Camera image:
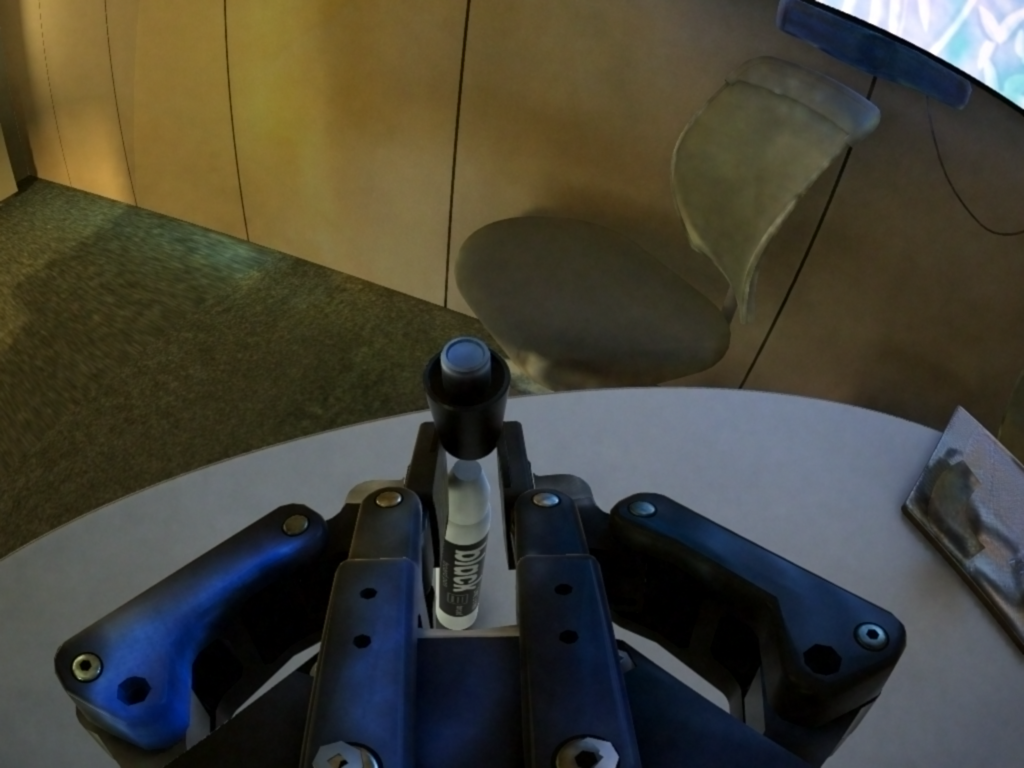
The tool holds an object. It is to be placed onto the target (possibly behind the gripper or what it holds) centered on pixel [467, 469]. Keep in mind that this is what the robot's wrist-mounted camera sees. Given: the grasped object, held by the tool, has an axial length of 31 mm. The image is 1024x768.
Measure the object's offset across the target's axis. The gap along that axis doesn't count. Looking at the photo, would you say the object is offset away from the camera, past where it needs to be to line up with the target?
No
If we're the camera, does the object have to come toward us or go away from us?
away from us
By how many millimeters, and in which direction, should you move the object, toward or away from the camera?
2 mm away from the camera
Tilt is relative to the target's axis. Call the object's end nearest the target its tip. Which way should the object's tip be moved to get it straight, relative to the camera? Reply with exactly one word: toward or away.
toward
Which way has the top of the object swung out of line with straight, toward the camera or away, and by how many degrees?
Toward the camera, 8°
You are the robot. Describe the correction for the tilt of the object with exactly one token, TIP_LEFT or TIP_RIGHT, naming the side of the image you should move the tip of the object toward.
TIP_LEFT
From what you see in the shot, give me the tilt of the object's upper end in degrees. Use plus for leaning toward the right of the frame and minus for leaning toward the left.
-5°
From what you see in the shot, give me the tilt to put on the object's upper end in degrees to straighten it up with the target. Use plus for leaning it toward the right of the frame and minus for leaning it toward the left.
5°
